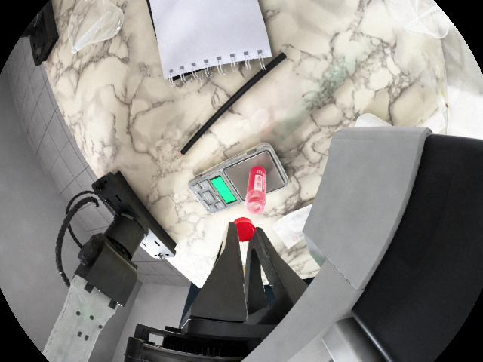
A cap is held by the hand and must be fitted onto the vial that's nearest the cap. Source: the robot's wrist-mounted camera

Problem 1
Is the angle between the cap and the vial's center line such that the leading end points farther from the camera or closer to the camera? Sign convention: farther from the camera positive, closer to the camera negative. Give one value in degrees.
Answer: 13.8
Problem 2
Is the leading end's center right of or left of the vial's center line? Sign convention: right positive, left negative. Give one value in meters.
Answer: -0.009
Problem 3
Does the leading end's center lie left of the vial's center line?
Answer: Yes
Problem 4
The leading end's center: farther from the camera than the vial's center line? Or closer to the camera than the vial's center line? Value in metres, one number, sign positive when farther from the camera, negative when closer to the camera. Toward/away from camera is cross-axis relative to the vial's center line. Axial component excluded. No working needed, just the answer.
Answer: -0.002
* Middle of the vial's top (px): (255, 208)
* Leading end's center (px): (242, 225)
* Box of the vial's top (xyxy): [246, 201, 264, 214]
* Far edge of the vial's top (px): (254, 214)
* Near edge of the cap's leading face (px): (242, 216)
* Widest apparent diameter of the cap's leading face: 21 px
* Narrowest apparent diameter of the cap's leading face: 17 px
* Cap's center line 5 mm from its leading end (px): (242, 229)
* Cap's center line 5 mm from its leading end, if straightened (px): (241, 230)
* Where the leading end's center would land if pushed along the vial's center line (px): (245, 205)
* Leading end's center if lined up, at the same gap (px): (253, 228)
